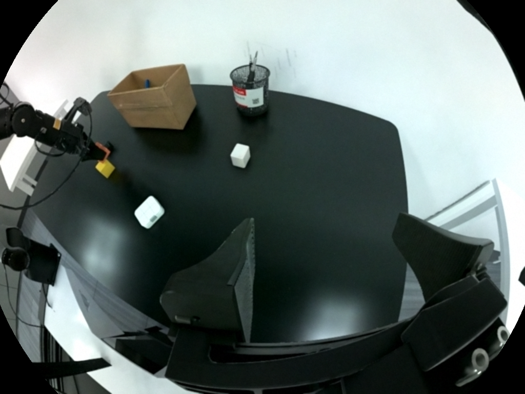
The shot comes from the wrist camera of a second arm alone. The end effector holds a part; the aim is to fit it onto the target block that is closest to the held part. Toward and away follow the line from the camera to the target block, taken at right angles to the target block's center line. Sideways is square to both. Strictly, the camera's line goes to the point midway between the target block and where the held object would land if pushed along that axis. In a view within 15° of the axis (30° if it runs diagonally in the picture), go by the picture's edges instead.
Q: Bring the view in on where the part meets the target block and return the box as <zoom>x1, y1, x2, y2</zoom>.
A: <zoom>50, 110, 150, 210</zoom>
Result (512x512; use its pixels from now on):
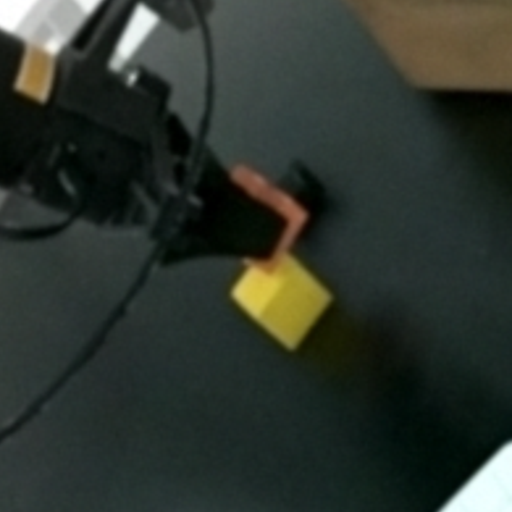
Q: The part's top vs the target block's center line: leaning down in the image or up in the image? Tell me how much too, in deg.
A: 11° down
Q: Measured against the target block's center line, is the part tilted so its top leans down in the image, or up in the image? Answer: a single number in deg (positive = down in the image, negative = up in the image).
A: 11
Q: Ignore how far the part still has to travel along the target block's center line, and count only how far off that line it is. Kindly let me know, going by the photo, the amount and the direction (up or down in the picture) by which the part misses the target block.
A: Up, 20.0 mm
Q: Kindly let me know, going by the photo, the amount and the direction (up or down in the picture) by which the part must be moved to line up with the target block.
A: Down, 20.0 mm
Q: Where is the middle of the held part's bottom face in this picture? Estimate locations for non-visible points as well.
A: (276, 234)
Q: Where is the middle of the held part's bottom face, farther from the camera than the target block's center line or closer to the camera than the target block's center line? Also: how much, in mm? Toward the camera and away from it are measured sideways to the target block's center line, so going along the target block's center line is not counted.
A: Unclear from this view: probably between 10.0 mm closer and 1.0 mm farther. I'd look again from closer, or from another side.
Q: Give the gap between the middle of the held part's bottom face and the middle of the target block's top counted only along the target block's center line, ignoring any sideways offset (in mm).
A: 11.7
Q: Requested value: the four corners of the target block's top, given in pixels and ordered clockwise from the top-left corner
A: (272, 239), (298, 262), (255, 319), (230, 293)
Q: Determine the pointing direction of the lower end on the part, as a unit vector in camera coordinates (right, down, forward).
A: [0.10, 0.26, 0.96]
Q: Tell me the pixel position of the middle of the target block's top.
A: (263, 278)
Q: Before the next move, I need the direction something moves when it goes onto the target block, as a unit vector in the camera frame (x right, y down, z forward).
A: [0.02, 0.42, 0.91]
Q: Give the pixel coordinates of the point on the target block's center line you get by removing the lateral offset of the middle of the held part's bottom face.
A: (249, 265)
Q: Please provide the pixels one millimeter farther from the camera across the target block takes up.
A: 1.0
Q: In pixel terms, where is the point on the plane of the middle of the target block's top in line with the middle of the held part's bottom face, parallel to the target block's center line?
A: (290, 248)
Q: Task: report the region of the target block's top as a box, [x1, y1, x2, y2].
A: [230, 239, 298, 319]
